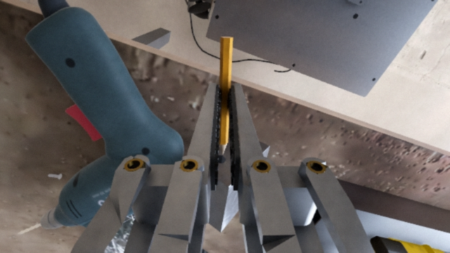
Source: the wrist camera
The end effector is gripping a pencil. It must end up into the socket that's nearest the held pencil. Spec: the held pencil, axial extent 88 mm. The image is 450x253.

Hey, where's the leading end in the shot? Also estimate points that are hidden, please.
(222, 154)

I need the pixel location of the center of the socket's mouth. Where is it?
(219, 159)

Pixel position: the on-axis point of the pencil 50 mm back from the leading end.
(224, 96)

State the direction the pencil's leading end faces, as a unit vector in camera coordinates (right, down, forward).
[-0.03, 0.87, 0.48]

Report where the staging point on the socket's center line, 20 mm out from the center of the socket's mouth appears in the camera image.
(221, 138)

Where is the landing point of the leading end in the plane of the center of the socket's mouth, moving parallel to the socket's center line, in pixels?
(222, 157)

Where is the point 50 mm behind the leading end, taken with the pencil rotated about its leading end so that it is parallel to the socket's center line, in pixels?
(231, 97)
